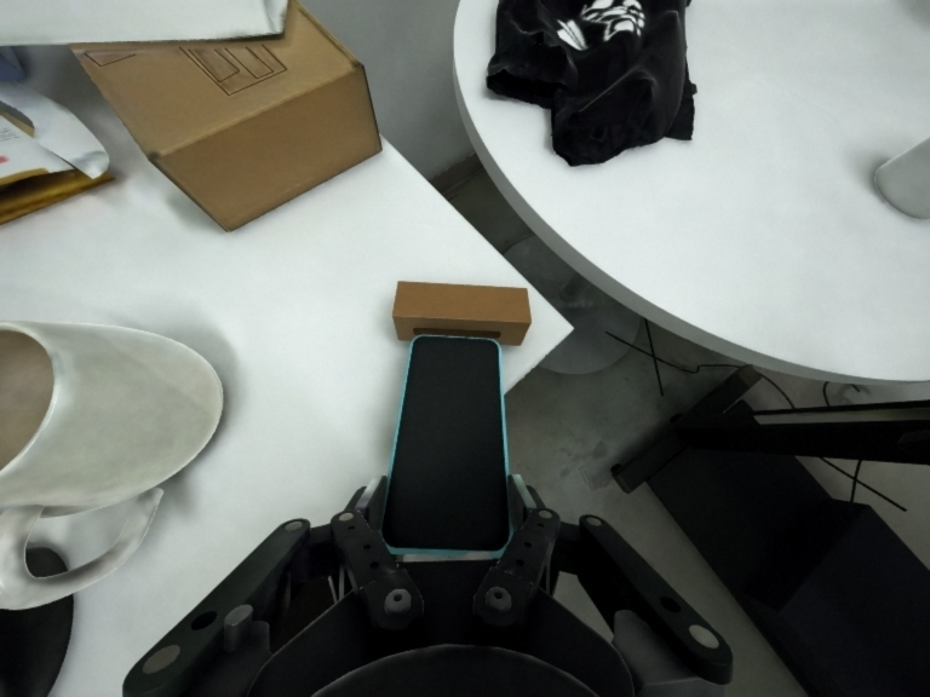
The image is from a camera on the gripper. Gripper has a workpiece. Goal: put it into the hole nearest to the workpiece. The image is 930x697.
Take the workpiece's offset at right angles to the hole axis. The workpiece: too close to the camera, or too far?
Too close

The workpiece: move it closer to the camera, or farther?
Farther

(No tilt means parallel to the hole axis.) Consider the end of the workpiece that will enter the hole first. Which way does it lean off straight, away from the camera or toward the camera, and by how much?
Away from the camera, 5.2°

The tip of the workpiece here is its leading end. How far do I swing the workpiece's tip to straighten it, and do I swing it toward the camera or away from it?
5.2°, toward the camera
